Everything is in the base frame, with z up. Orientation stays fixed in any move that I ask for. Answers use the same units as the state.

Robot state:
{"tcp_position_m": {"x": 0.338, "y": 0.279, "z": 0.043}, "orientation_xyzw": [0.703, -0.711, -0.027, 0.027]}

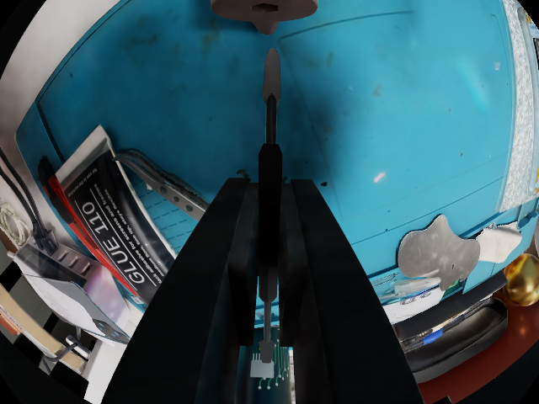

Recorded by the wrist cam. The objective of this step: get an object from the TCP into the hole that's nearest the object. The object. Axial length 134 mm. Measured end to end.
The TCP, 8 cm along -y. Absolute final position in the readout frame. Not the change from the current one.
{"x": 0.338, "y": 0.199, "z": 0.043}
